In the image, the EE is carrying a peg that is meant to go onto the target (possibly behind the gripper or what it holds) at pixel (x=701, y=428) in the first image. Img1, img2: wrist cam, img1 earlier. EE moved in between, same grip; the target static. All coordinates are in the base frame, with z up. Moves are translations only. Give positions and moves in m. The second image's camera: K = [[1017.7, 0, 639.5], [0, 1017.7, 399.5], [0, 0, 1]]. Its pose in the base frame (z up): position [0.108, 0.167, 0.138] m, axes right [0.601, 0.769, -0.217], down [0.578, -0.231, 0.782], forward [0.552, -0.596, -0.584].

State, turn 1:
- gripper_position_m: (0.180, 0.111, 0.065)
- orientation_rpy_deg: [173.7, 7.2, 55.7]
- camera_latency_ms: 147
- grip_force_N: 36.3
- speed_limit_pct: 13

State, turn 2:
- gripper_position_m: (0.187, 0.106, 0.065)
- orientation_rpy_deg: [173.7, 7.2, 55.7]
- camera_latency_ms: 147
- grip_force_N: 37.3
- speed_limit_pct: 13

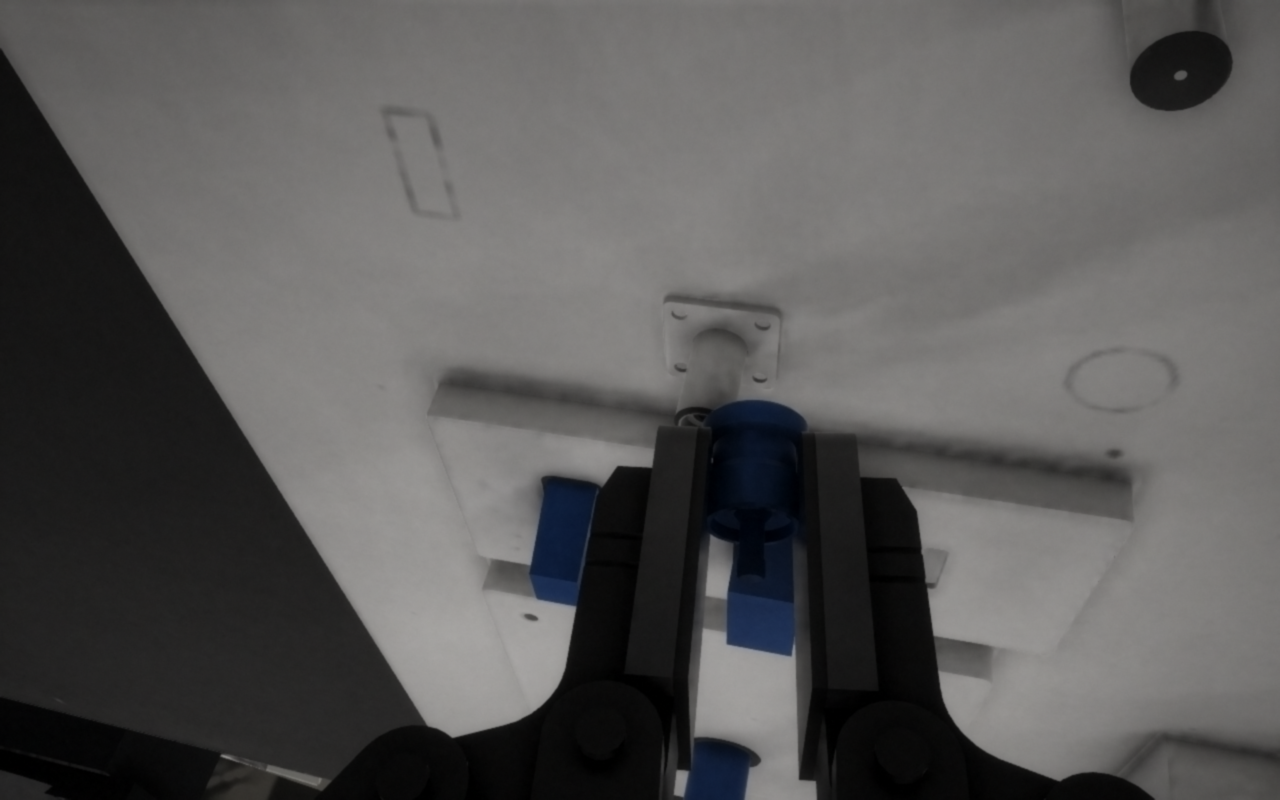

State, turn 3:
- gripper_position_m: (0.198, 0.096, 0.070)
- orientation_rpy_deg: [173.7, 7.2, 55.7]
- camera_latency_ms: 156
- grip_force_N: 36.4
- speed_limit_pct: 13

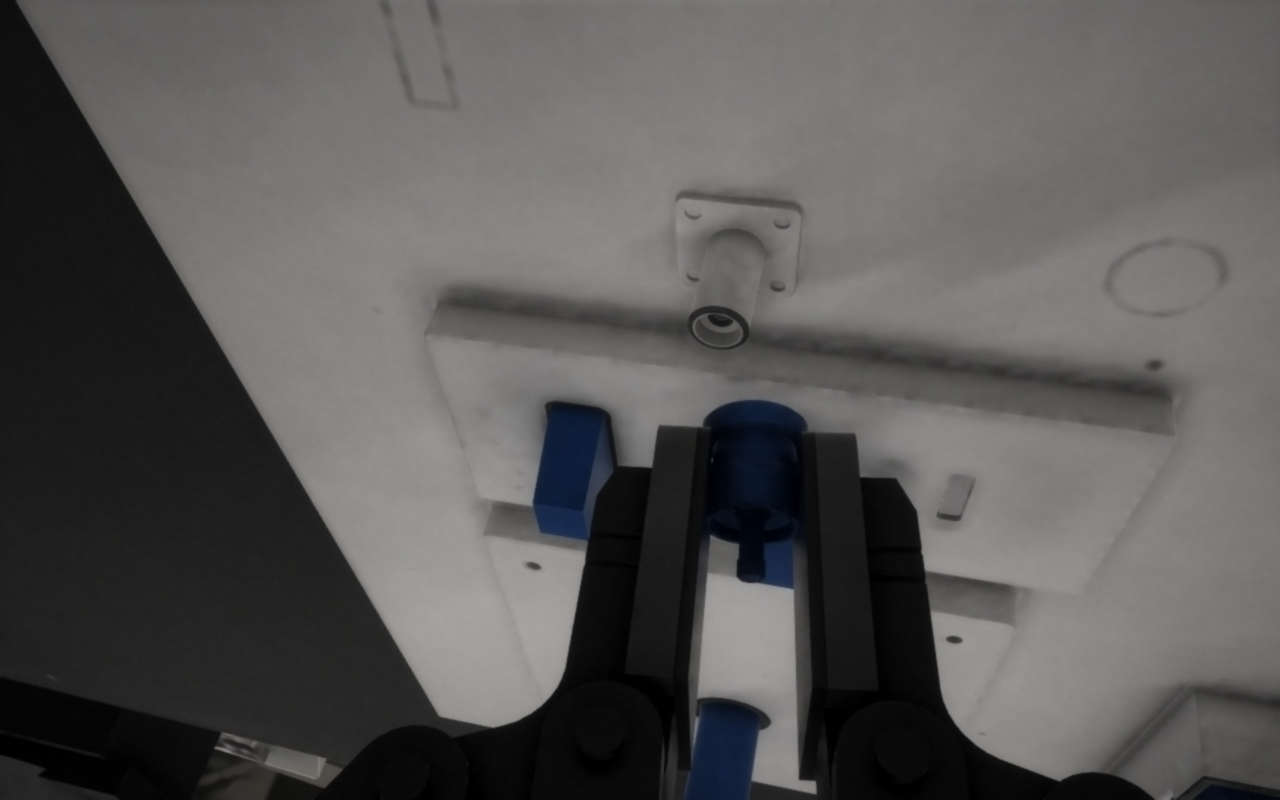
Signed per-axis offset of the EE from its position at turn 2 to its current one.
(0.011, -0.010, 0.005)
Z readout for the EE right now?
0.070
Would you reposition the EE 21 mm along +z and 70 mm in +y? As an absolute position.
(0.198, 0.166, 0.091)
